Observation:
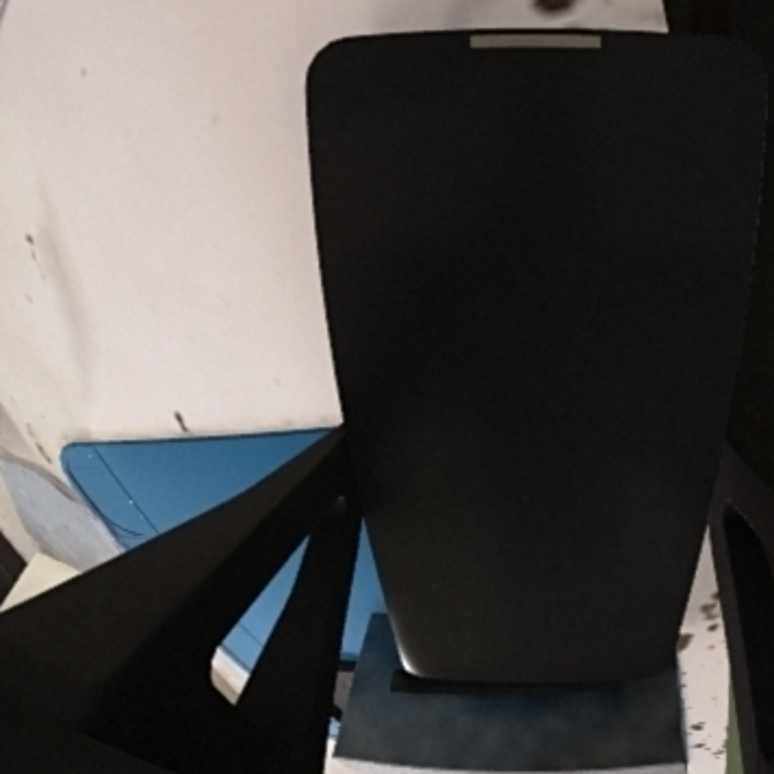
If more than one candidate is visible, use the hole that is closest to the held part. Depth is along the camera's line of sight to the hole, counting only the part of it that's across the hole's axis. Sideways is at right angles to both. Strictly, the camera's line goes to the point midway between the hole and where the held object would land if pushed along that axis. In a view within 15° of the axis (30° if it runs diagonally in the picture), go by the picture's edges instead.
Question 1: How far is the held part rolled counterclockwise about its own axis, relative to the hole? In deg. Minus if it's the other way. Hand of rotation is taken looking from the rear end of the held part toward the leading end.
4
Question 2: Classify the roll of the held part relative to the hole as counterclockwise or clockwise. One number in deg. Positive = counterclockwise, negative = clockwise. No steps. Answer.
4
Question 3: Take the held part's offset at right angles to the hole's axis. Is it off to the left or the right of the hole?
right
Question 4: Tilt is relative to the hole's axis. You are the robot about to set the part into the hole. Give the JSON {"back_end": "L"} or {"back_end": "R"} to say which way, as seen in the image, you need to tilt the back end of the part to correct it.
{"back_end": "L"}
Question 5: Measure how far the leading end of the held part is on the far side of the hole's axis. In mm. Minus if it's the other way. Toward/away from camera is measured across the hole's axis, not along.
-9
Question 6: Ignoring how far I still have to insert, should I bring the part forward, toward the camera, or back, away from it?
I should bring it back.
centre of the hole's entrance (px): [501, 682]
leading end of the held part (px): [536, 672]
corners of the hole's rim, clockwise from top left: [394, 669], [623, 662], [624, 687], [388, 691]
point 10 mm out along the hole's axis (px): [490, 668]
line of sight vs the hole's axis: 30 deg
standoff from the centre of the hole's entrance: 10 mm
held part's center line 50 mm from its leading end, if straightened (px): [476, 573]
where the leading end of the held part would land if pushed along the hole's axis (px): [545, 686]
